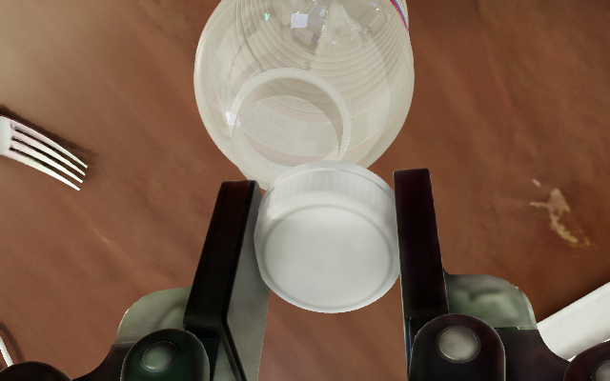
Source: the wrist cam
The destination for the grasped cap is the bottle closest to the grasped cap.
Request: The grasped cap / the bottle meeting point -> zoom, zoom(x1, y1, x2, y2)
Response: zoom(120, 0, 500, 380)
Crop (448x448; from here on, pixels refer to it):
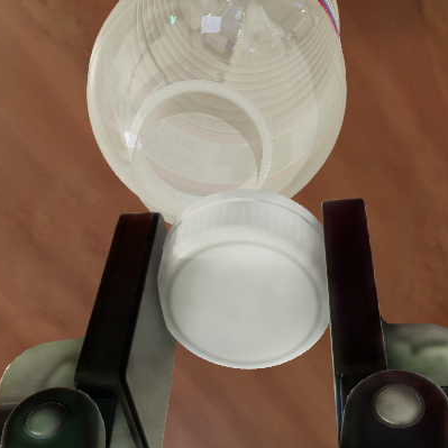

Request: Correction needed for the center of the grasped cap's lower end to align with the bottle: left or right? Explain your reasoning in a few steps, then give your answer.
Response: Leading end at (248, 262), bottle at (193, 172)
Gap along the axis ≈ 23.8 mm
Pushed straight on, it lands at (255, 200)
Its miss has a component of 65.8 px right
Scale that way ≈ 5.19 px/mm
Offset = 65.8 / 5.19 = 12.7 mm
Final answer: Left

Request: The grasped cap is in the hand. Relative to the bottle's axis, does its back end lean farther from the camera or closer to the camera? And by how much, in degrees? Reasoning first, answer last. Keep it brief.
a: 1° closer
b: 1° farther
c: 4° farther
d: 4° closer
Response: Leading end at (248, 262)
10 mm back along its center line: (244, 299)
If it were straight, that would be at (244, 295)
The difference has a component of 3.8 px farther from the camera
At about 5.37 px/mm, that's 3.8 / 5.37 = 0.7 mm
Its back end leans asin(0.7 / 10) = 4° that way, so its leading end points closer to the camera
Final answer: c

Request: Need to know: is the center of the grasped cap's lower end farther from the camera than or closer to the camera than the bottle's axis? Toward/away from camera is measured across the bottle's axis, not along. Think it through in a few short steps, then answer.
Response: Leading end at (248, 262), bottle at (193, 172)
Gap along the axis ≈ 23.8 mm
Pushed straight on, it lands at (255, 200)
Its miss has a component of 14.8 px farther from the camera
Scale that way ≈ 4.69 px/mm
Offset = 14.8 / 4.69 = 3.2 mm
Final answer: Farther
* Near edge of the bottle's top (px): (204, 112)
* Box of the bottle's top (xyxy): [130, 111, 257, 229]
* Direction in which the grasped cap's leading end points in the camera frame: [0.09, -0.53, 0.84]
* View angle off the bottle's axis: 25°
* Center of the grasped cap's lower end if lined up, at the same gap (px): (176, 231)
